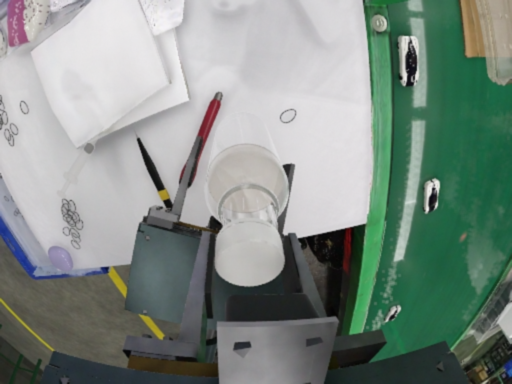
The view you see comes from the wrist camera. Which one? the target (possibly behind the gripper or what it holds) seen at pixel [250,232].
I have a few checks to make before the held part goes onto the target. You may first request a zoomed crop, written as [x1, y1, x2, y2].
[200, 200, 300, 300]
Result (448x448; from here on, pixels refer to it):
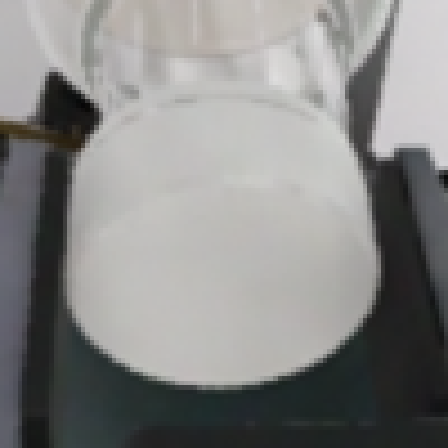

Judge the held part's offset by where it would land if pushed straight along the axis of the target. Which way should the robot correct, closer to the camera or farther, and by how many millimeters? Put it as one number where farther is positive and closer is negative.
-6 mm

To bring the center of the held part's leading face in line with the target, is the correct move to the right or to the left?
Right

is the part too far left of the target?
yes

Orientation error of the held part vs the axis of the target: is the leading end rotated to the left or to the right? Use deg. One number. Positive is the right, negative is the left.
1
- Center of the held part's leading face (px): (216, 192)
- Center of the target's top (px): (226, 144)
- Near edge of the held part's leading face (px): (206, 77)
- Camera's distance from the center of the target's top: 15.6 cm
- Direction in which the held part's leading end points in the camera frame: [-0.06, -0.52, 0.85]
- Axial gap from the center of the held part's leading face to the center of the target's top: 3 mm
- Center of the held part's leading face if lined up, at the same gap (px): (227, 159)
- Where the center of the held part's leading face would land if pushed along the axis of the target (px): (215, 177)
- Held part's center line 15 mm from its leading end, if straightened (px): (223, 272)
